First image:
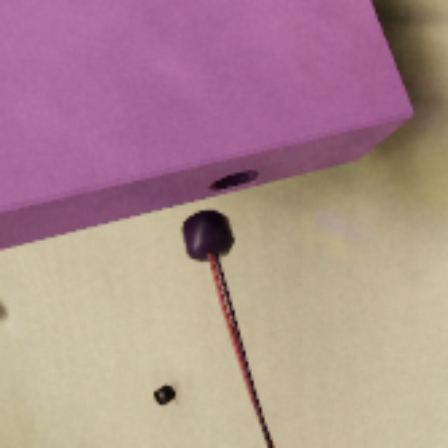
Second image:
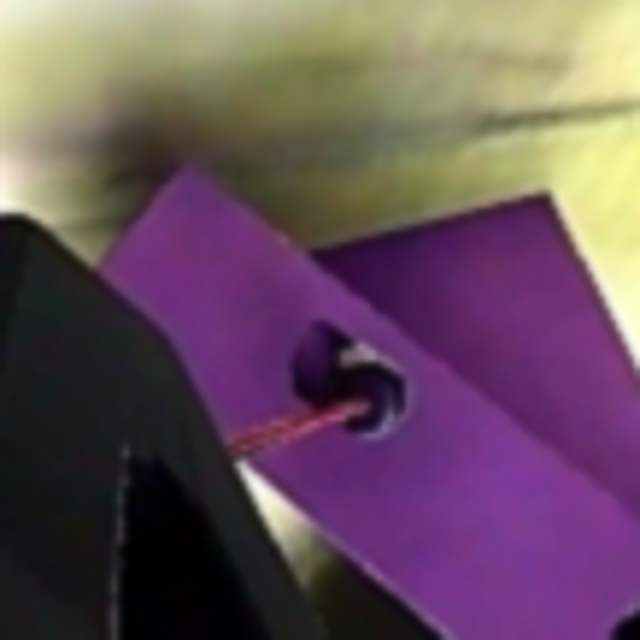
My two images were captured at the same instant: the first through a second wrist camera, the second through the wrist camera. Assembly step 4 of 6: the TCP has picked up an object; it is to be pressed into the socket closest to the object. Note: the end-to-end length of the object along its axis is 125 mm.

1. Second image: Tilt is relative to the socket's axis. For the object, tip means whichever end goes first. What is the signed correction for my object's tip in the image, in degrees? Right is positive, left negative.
-5°
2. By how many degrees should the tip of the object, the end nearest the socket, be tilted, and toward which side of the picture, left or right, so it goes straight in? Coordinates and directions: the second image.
5° to the left
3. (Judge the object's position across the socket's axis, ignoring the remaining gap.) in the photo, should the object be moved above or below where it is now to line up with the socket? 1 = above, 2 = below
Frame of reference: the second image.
1
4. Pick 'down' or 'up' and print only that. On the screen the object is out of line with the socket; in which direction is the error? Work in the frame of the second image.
down
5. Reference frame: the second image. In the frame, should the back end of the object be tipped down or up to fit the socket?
up
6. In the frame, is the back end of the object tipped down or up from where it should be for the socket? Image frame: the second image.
down
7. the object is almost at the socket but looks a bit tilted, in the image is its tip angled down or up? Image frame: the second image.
its tip is angled up.
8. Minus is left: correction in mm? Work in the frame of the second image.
-4.9 mm
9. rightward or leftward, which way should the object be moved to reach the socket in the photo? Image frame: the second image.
leftward
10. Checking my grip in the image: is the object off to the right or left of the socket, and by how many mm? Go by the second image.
Right, 4.9 mm
